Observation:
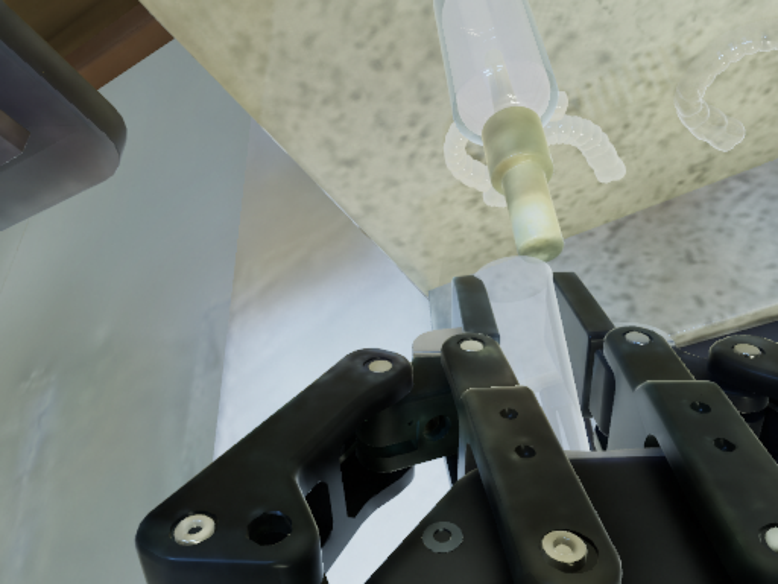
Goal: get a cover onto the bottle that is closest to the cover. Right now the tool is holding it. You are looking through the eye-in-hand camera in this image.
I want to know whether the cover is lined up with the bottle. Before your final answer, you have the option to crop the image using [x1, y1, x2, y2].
[390, 150, 650, 410]
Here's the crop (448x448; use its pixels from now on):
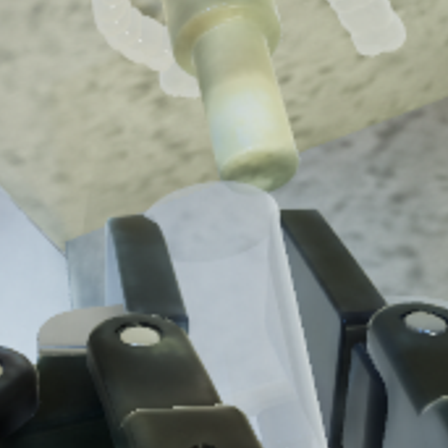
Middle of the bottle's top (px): (260, 174)
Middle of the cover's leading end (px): (208, 223)
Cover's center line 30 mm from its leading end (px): (239, 399)
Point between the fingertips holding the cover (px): (208, 271)
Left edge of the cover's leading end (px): (140, 237)
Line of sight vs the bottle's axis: 52.3°
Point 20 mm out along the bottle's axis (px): (287, 283)
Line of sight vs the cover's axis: 54.8°
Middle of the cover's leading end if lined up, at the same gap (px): (265, 196)
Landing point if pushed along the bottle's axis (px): (203, 201)
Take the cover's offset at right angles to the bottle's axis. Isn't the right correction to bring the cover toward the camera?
Yes
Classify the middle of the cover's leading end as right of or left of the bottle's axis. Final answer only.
Left
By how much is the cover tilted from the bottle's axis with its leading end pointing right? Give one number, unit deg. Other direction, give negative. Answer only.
+1.1
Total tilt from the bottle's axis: 1.3°
